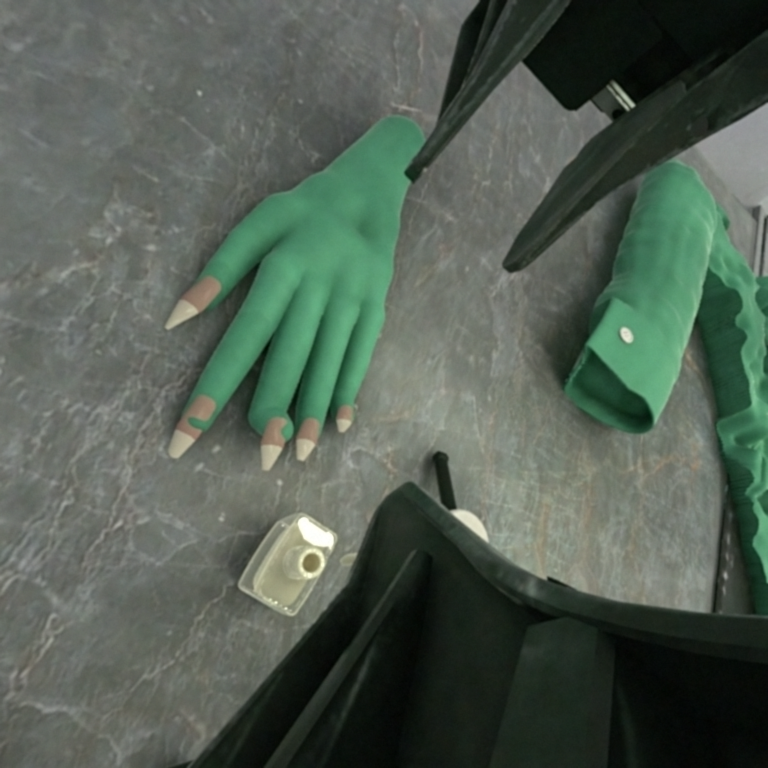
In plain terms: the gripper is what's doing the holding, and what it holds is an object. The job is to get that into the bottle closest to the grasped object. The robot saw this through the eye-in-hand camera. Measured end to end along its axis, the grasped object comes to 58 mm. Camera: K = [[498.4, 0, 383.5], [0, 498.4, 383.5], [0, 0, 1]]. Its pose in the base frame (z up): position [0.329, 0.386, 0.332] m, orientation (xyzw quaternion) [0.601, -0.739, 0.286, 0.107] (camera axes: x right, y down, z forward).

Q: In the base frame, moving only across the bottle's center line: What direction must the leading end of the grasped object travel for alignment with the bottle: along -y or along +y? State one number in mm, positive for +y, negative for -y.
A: -1.5
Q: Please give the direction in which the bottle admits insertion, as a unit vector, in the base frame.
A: [0.00, 0.00, -1.00]
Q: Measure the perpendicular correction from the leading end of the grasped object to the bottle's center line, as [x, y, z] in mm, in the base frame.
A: [-1.1, -1.5, 0.0]
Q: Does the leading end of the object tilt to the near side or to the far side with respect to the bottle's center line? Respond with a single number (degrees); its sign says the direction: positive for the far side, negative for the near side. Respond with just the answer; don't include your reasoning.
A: -3
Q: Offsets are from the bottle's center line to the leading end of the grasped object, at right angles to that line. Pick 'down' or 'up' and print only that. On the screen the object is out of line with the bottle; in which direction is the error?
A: up
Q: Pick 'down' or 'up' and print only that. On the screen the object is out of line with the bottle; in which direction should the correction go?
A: down
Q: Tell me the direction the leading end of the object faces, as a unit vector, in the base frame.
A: [-0.04, 0.07, -1.00]
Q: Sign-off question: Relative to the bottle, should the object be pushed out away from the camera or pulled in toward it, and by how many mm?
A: Out away from the camera, 1.8 mm
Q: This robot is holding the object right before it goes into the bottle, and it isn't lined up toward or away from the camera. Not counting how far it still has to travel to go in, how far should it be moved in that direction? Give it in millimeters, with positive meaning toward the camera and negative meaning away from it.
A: -1.8 mm
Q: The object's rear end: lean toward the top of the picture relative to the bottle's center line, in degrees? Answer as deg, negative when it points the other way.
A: 3
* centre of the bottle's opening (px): (311, 562)
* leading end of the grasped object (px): (343, 560)
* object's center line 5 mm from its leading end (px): (351, 559)
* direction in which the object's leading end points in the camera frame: [-0.55, 0.34, 0.77]
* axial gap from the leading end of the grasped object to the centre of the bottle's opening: 30.8 mm
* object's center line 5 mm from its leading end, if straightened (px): (350, 560)
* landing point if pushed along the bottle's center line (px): (306, 561)
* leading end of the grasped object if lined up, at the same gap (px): (348, 562)
